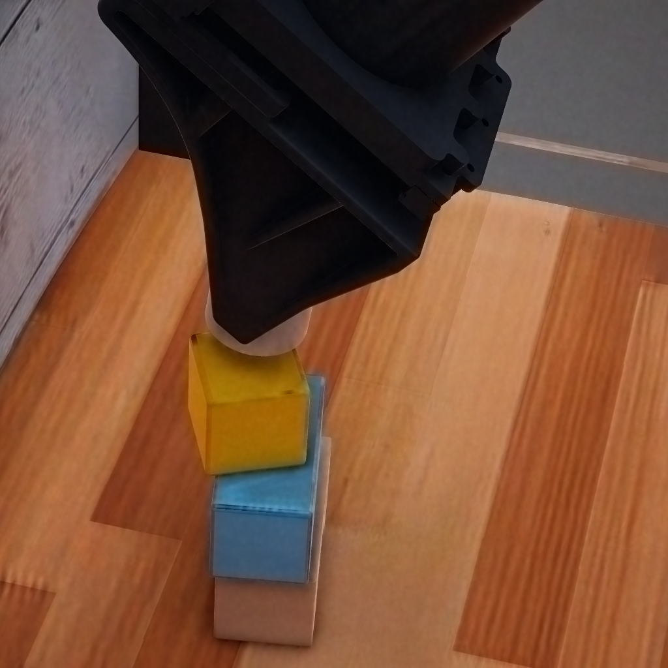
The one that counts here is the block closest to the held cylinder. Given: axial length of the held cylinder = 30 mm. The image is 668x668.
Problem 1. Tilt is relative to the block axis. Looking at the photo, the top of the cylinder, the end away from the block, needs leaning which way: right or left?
left
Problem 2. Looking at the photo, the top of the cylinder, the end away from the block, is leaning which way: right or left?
right
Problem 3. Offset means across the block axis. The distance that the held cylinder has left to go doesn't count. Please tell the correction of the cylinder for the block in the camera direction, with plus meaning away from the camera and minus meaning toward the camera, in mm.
-6 mm
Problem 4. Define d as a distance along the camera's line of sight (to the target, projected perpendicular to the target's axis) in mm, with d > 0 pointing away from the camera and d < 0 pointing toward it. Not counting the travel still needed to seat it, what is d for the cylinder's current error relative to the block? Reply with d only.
6
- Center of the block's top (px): [249, 361]
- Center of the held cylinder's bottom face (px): [256, 322]
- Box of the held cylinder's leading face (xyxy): [204, 287, 307, 358]
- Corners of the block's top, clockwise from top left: [188, 332], [289, 321], [311, 391], [207, 402]
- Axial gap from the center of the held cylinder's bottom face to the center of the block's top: 10 mm
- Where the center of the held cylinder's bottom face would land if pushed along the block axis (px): [254, 348]
